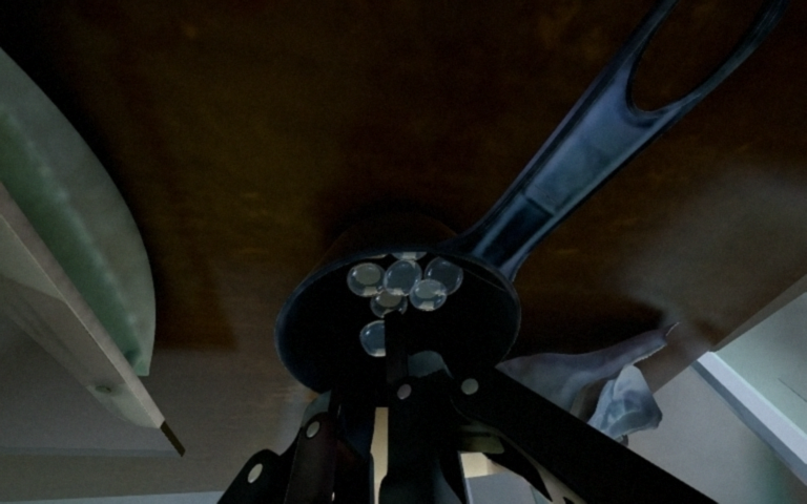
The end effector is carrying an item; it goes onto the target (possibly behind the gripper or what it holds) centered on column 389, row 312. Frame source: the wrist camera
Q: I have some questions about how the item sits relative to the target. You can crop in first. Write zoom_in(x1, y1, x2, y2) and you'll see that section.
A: zoom_in(310, 260, 420, 370)
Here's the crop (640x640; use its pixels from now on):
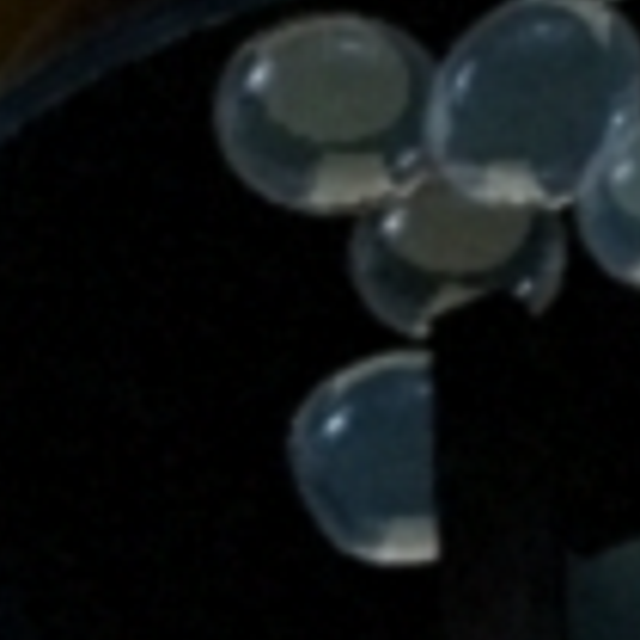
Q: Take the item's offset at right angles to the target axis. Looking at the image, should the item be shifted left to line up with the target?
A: No
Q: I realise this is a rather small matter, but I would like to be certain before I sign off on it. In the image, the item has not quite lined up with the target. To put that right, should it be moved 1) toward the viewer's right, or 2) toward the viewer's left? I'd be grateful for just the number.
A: 1
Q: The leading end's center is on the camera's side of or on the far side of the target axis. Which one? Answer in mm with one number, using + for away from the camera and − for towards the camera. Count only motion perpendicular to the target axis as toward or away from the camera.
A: +2
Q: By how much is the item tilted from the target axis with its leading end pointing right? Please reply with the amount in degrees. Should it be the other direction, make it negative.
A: -1
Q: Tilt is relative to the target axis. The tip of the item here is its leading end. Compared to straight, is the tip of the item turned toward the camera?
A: No
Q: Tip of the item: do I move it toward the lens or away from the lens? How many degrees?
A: Toward the lens, 10°
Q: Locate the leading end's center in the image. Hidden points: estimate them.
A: x=410, y=427
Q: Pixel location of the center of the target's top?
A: x=460, y=303
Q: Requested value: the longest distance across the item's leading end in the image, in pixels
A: 225
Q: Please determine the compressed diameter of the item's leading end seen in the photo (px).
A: 174
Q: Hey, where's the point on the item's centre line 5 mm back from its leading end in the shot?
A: x=411, y=472
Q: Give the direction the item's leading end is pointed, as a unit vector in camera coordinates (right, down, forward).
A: [-0.08, -0.43, 0.90]
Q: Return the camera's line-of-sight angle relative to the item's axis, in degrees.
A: 42
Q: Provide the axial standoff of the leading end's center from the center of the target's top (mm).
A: 11
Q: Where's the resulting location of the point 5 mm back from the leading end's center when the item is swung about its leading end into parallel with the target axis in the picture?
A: x=411, y=480
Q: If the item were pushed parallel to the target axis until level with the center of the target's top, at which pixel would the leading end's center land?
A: x=410, y=323
